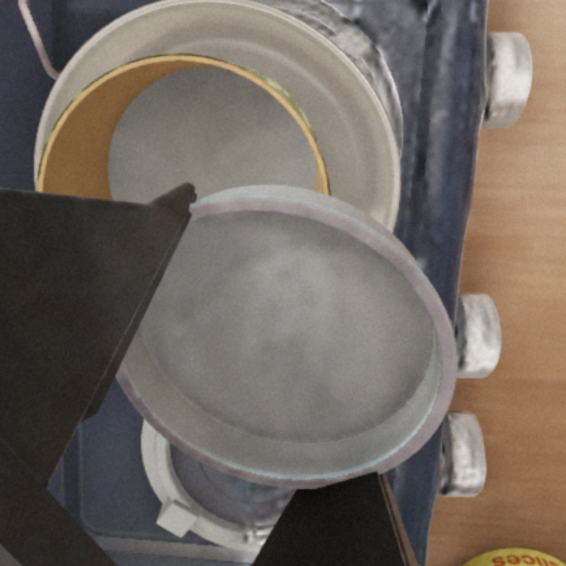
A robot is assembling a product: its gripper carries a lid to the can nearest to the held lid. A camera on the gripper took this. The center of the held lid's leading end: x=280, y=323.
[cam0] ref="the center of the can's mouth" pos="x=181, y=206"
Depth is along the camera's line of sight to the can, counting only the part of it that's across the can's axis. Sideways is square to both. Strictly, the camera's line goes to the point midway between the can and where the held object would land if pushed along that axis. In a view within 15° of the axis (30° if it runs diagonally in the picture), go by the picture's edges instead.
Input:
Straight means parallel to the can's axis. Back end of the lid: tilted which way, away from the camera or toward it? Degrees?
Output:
Away from the camera, 17°

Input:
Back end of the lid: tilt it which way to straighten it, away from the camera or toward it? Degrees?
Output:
Toward the camera, 17°

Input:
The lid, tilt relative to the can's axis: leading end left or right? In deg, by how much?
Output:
Right, 3°

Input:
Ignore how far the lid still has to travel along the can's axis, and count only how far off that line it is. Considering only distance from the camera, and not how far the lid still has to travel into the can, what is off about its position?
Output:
It is too far from the camera

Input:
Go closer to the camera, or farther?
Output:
Closer.

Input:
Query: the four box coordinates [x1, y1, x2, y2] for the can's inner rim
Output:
[43, 60, 325, 340]

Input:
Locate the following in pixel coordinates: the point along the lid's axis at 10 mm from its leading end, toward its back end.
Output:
x=270, y=356

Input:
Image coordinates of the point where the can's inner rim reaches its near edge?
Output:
x=233, y=70

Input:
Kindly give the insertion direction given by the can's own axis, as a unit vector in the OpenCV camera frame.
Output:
[0.07, -0.20, 0.98]

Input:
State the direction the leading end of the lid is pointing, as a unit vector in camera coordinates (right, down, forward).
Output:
[0.21, -0.43, 0.88]

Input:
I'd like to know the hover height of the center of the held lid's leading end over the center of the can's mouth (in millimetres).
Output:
15.0 mm

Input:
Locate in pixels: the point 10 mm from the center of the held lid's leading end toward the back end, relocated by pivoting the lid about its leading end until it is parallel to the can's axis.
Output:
x=278, y=344

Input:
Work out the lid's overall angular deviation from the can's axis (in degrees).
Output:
17°
